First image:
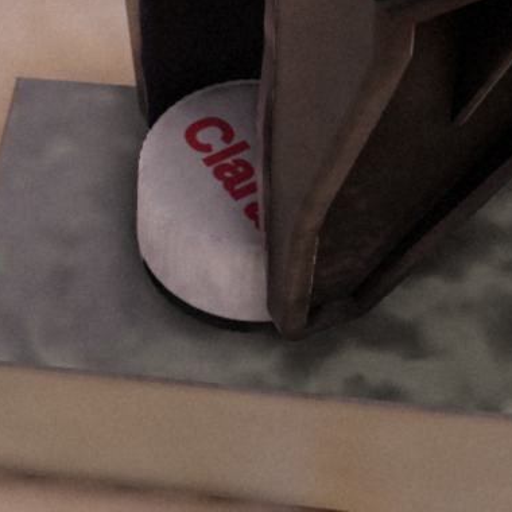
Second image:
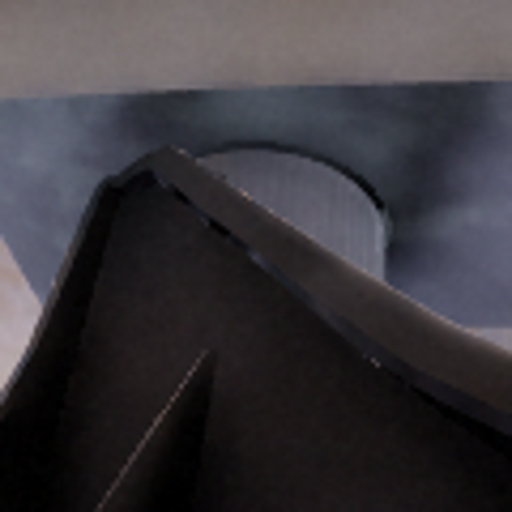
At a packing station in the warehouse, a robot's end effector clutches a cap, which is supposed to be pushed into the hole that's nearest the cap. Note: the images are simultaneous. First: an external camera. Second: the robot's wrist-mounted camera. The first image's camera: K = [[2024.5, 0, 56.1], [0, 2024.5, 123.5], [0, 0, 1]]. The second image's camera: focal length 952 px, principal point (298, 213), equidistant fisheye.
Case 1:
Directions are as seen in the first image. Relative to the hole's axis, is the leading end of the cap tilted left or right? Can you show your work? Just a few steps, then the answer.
Leading end at (253, 226)
10 mm back along its center line: (257, 177)
If it were straight, that would be at (252, 179)
The difference has a component of 5.1 px right
At about 7.9 px/mm, that's 5.1 / 7.9 = 0.6 mm
Its back end leans asin(0.6 / 10) = 3° that way, so its leading end points left
Answer: left
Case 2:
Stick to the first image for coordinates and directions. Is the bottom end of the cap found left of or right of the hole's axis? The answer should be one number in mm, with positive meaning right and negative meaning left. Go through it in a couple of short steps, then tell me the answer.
Leading end at (253, 226), hole at (257, 234)
Gap along the axis ≈ 1.8 mm
Pushed straight in, it lands at (254, 234)
Its miss has a component of 3.1 px left
Scale that way ≈ 7.63 px/mm
Offset = 3.1 / 7.63 = 0.4 mm
Answer: -0.4
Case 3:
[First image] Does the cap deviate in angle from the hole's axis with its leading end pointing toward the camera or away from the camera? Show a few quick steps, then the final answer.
Leading end at (253, 226)
10 mm back along its center line: (257, 177)
If it were straight, that would be at (252, 179)
The difference has a component of 2.5 px away from the camera
At about 6.19 px/mm, that's 2.5 / 6.19 = 0.4 mm
Its back end leans asin(0.4 / 10) = 2° that way, so its leading end points toward the camera
Answer: toward
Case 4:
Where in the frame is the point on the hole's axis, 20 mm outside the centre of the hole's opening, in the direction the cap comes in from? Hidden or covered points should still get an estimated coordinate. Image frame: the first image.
(254, 138)
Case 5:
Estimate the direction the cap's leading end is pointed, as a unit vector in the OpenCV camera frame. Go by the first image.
[0.03, 0.67, 0.74]
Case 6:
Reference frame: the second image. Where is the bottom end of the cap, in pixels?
(259, 239)
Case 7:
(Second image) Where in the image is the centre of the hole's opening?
(264, 227)
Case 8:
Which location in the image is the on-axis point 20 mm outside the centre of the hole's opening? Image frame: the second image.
(245, 367)
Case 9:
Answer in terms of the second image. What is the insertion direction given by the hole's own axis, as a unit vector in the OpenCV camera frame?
[0.08, -0.78, 0.62]
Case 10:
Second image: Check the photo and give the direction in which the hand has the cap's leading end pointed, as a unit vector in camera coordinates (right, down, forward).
[0.03, -0.74, 0.67]
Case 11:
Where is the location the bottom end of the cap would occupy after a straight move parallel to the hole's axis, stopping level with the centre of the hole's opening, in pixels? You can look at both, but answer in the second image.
(261, 228)
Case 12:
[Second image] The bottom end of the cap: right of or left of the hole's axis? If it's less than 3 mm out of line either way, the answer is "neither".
neither
